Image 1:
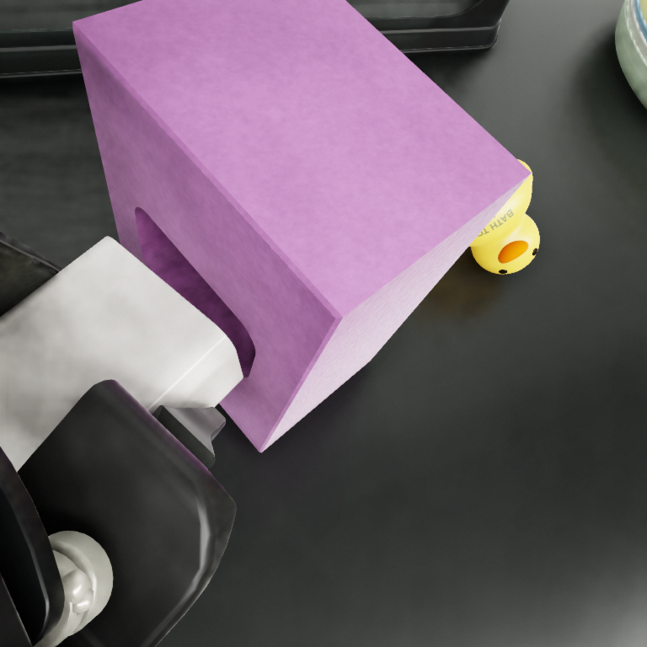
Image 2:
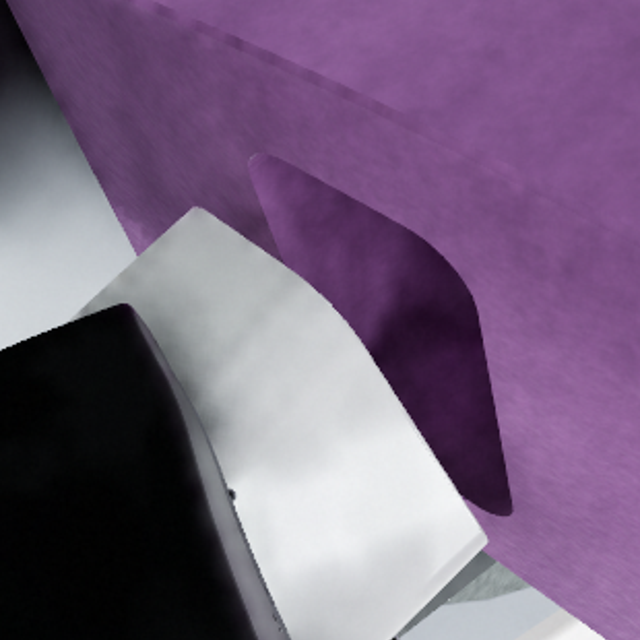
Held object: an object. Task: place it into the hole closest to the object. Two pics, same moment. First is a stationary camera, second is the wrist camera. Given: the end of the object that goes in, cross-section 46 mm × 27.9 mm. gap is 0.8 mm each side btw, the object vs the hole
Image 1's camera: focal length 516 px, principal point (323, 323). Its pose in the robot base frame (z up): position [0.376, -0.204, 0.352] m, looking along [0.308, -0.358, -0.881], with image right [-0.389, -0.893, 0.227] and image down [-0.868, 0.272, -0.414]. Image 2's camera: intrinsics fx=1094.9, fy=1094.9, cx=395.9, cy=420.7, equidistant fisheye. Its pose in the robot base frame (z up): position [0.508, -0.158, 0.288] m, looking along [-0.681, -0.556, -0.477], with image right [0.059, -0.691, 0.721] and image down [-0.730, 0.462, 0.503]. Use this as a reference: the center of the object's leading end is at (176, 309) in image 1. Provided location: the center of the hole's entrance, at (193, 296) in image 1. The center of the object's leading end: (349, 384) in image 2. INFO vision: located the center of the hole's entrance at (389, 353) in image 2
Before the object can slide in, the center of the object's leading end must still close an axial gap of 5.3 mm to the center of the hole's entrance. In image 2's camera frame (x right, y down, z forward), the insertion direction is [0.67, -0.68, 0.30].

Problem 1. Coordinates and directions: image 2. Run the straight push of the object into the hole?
No. Swing the object's tail end 9° toward the viewer, pivoting on its leading end. Twist it 9° clockwise, as seen from its tail end. Move the object 0.6 mm toward the bottom of the picture. Then slide it straight in.
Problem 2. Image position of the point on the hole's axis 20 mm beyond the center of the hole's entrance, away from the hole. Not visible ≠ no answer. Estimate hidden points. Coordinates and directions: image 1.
(124, 339)
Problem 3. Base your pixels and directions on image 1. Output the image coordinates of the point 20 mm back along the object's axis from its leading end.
(112, 363)
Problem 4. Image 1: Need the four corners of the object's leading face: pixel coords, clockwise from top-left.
(100, 226), (234, 339), (246, 384), (132, 286)
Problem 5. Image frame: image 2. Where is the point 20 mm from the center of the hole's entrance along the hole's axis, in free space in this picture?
(252, 487)
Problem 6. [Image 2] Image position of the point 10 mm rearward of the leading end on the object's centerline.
(278, 452)
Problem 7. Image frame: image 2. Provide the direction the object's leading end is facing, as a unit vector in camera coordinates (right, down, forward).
[0.71, -0.69, 0.16]
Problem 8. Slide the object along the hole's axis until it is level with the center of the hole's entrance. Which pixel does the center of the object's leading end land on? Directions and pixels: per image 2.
(384, 350)
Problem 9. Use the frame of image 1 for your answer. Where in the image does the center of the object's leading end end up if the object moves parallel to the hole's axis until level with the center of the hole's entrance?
(193, 298)
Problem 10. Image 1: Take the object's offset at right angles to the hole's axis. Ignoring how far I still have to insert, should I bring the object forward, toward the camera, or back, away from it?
I should bring it forward.
